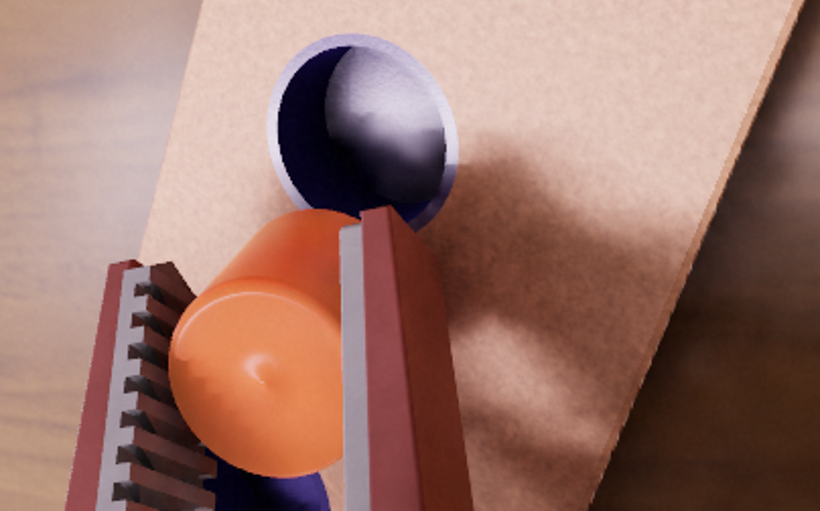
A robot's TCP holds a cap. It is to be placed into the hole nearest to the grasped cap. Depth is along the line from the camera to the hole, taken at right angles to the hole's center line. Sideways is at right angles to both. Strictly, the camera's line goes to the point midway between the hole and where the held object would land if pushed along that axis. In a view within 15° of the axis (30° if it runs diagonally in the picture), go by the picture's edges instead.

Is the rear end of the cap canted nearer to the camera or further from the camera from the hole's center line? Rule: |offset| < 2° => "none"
Nearer
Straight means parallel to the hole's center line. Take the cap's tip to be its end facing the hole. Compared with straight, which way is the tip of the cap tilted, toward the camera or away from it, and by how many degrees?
Away from the camera, 9.2°
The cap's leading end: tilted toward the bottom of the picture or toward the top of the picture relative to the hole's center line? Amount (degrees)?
Up, 8.6°
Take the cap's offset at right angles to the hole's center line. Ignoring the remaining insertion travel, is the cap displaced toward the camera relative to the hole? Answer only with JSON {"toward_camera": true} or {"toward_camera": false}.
{"toward_camera": false}
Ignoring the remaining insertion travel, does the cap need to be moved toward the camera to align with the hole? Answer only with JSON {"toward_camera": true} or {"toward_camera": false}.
{"toward_camera": true}
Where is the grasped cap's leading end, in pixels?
(323, 297)
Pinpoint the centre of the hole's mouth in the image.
(358, 139)
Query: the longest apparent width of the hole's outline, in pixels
191 px
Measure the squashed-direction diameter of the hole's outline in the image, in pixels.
163 px
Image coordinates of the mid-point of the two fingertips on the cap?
(275, 268)
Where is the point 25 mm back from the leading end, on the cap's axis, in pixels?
(264, 384)
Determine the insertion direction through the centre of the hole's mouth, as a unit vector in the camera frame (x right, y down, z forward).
[0.43, -0.13, 0.89]
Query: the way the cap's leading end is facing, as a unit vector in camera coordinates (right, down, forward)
[0.22, -0.17, 0.96]
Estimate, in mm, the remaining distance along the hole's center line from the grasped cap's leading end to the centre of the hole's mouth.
5.1 mm
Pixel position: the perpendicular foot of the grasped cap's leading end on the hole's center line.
(341, 148)
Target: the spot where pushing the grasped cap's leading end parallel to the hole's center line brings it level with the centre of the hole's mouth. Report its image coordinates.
(339, 284)
